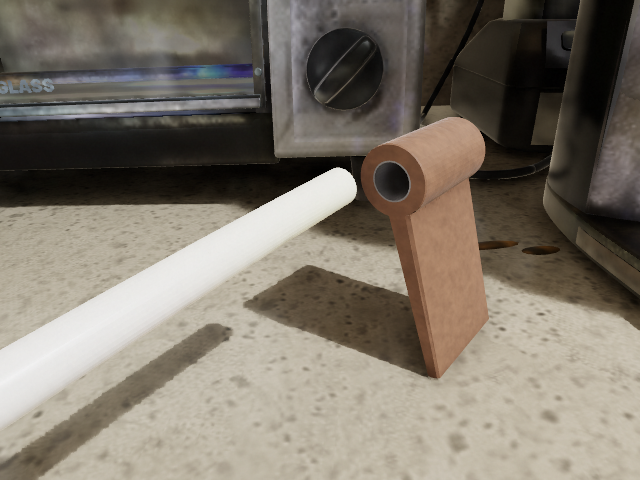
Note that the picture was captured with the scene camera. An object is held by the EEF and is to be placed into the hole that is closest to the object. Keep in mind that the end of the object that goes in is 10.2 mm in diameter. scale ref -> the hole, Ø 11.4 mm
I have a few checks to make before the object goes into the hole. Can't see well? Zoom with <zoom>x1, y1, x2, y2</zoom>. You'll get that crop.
<zoom>270, 80, 470, 280</zoom>
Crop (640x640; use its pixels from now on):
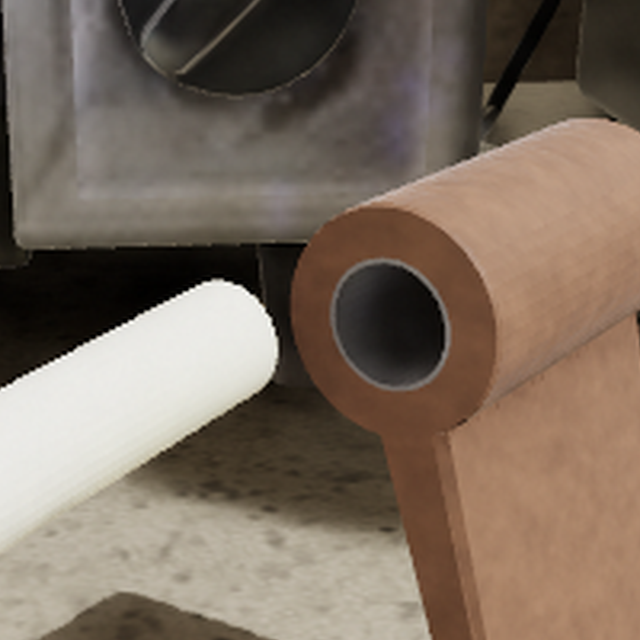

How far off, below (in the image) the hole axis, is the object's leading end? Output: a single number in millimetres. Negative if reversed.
-5.2

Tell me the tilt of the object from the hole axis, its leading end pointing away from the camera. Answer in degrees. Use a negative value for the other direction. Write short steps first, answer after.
If it were straight, the object would be seen about 41° from end-on
It's seen about 44° from end-on
Its tail end leans 44 - 41 = 3° away from the camera, so its leading end points towards the camera
Answer: -3

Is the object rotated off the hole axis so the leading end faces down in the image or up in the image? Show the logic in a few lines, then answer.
Leading end at [239, 331]
20 mm back along its center line: [81, 421]
If it were straight, that would be at [81, 405]
The difference has a component of 14.1 px down in the image
At about 13.26 px/mm, that's 14.1 / 13.26 = 1.1 mm
Its tail end leans asin(1.1 / 20) = 3° that way, so its leading end points up in the image
Answer: up

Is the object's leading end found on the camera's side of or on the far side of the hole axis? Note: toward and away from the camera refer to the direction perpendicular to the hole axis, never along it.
far side

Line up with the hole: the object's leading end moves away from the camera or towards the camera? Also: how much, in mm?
towards, 3.9 mm
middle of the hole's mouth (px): [388, 325]
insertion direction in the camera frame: [0.63, -0.36, 0.69]
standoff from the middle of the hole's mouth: 13.9 mm
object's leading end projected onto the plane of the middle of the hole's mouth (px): [331, 288]
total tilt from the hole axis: 4°
